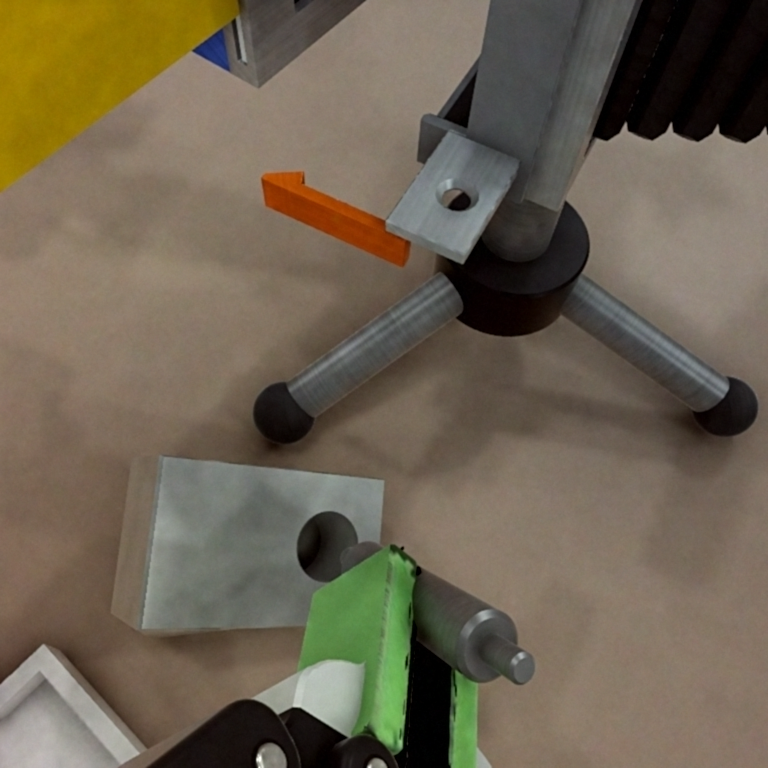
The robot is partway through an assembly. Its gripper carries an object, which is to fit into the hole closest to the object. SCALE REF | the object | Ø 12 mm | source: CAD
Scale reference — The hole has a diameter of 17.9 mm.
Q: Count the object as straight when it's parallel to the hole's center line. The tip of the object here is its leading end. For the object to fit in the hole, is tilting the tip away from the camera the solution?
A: No
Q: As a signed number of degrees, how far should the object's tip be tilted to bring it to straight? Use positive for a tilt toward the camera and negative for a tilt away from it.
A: +6°
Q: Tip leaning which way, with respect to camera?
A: Away from the camera.
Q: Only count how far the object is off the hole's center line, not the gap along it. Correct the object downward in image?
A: No
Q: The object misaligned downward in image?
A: Yes
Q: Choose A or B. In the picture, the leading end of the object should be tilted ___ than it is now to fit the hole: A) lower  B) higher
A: A
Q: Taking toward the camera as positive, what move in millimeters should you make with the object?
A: -2 mm
